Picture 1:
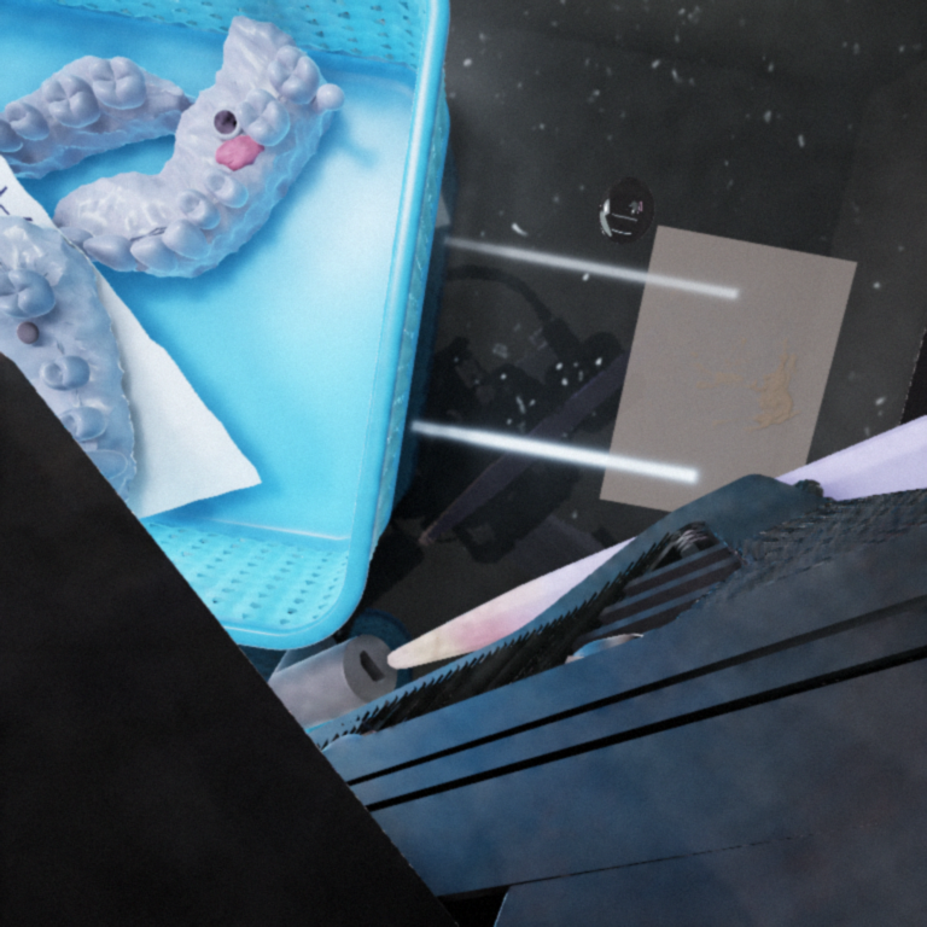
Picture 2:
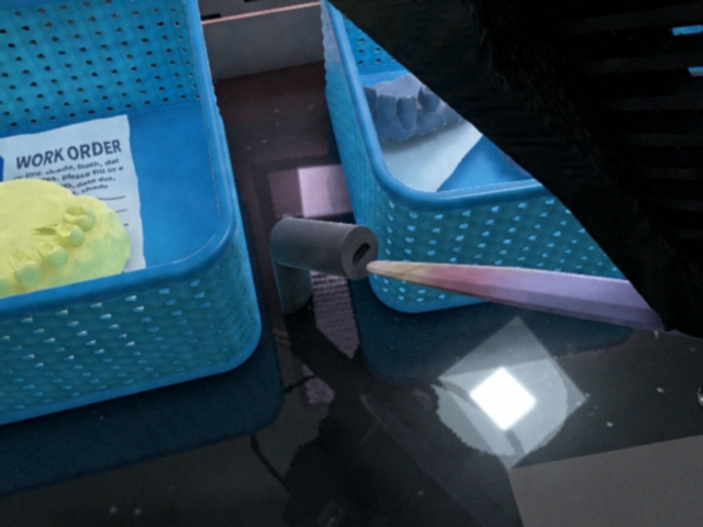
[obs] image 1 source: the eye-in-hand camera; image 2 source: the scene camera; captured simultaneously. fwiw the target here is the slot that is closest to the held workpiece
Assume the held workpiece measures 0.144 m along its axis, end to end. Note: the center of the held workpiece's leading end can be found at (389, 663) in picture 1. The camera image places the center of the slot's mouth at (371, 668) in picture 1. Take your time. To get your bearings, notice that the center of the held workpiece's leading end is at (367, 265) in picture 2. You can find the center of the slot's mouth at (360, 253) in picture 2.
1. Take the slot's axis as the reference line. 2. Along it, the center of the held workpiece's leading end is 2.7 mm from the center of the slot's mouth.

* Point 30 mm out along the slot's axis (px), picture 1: (472, 627)
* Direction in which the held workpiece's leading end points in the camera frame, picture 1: [-0.68, 0.41, 0.61]
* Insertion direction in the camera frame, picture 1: [-0.70, 0.42, 0.58]
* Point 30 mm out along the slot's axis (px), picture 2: (457, 268)
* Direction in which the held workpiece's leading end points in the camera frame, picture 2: [-0.70, -0.10, 0.71]
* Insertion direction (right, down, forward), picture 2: [-0.71, -0.13, 0.69]
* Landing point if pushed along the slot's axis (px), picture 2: (360, 264)
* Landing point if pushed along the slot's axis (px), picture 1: (381, 666)
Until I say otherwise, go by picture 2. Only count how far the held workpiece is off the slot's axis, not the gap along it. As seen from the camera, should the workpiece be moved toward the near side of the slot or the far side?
near
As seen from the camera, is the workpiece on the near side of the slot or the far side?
far
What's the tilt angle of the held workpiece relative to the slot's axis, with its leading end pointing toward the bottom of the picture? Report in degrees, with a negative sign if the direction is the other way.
1
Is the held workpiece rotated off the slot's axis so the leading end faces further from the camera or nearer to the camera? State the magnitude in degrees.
1° further
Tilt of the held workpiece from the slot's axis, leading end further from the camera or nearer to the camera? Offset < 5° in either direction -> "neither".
neither
